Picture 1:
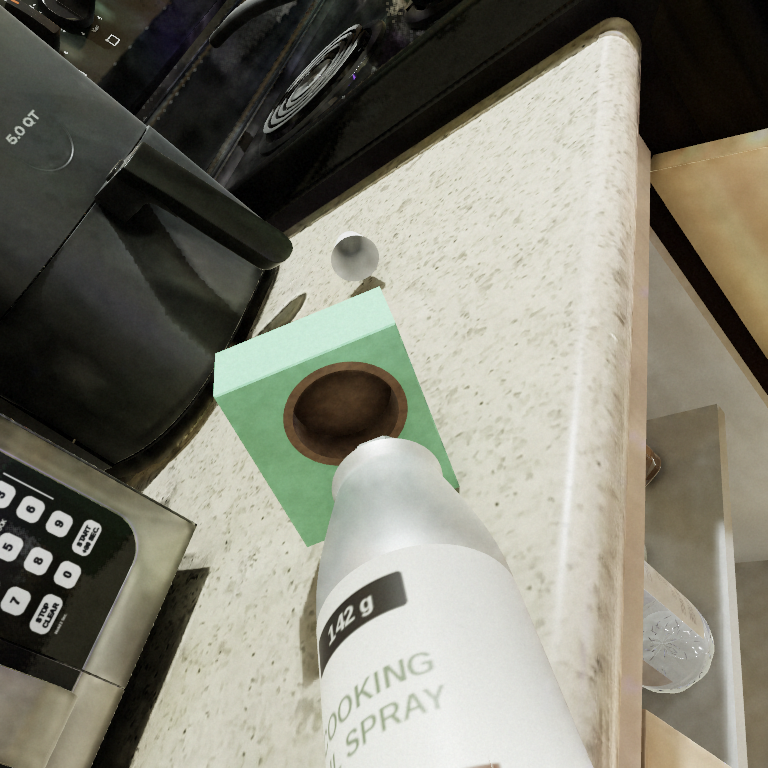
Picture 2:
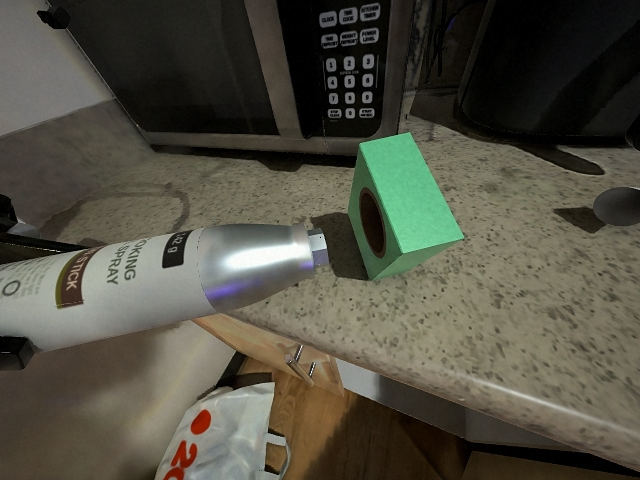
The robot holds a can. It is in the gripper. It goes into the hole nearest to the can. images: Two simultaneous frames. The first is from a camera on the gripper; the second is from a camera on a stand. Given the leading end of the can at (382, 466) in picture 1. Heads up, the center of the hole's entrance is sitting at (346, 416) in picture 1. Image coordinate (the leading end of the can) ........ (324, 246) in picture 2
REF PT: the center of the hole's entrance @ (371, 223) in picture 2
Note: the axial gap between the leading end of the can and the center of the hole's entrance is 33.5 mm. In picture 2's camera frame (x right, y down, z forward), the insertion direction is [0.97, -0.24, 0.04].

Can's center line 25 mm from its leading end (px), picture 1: (394, 514)
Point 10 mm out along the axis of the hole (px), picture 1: (350, 431)
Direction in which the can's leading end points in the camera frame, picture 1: [-0.14, -0.49, 0.86]
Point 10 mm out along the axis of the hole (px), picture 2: (356, 226)
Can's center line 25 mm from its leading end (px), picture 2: (285, 254)
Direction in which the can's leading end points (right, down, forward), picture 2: [0.98, -0.19, 0.09]
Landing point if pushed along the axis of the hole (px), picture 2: (374, 234)
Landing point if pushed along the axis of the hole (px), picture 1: (366, 410)

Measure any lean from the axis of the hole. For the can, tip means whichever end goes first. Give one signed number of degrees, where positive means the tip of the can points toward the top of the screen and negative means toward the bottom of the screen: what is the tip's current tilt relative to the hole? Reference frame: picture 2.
-2

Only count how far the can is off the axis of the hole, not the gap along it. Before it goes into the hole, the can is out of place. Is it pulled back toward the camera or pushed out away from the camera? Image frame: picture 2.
Pulled back

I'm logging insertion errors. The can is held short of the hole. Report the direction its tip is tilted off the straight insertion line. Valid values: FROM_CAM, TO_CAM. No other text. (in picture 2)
FROM_CAM
